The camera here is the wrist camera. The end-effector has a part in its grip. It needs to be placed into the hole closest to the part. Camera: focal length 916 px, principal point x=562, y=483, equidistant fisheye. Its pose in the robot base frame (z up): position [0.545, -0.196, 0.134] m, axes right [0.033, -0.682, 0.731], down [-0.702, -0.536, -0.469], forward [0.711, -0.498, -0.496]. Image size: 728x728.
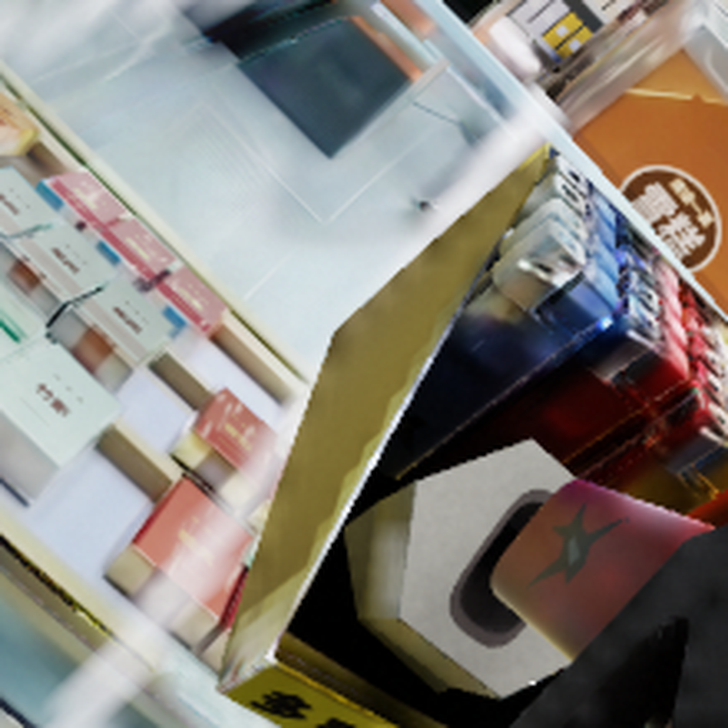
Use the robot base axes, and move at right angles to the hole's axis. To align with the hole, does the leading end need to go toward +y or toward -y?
-y
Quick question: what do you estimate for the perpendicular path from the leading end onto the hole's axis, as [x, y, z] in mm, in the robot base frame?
[-1.4, -4.1, 0.3]
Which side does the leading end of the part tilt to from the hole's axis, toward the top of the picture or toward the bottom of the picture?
Up
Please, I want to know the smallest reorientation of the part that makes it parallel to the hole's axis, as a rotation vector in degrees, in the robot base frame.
[-2, 14, -6]
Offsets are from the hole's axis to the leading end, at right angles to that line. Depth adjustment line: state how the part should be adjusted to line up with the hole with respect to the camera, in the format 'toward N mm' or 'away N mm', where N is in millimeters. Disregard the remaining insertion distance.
away 3 mm
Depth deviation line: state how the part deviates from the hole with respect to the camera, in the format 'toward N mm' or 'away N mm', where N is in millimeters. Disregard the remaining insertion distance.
toward 3 mm
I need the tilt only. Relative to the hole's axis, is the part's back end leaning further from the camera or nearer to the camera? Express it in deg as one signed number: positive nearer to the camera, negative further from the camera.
+5
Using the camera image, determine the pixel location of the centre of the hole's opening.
x=517, y=567
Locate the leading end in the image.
x=545, y=542
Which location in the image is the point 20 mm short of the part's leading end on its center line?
x=592, y=569
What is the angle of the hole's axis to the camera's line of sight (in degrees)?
21°
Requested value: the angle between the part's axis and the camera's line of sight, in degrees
22°
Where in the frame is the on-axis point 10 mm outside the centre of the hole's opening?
x=537, y=564
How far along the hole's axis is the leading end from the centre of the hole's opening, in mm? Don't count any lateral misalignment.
22 mm
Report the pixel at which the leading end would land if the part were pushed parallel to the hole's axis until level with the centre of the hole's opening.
x=500, y=551
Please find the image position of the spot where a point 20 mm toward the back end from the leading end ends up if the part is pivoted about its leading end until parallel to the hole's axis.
x=599, y=531
